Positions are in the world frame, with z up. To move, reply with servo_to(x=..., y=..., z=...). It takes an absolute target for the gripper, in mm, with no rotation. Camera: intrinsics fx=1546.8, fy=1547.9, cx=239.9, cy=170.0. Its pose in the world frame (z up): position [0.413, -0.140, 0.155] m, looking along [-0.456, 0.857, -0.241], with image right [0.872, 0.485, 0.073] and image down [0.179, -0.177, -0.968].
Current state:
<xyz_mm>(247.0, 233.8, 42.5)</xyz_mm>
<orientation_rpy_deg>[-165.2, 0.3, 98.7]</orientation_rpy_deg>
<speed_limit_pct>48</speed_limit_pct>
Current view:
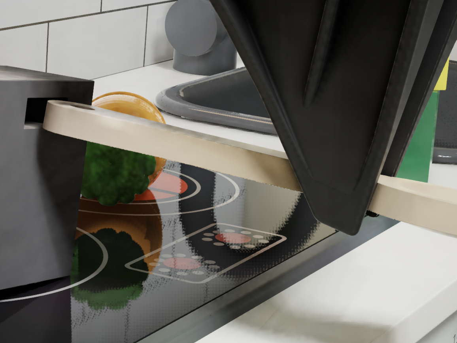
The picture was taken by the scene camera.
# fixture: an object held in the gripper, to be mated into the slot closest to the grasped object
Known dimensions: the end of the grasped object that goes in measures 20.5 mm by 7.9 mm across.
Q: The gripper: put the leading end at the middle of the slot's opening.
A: servo_to(x=246.1, y=233.8, z=42.4)
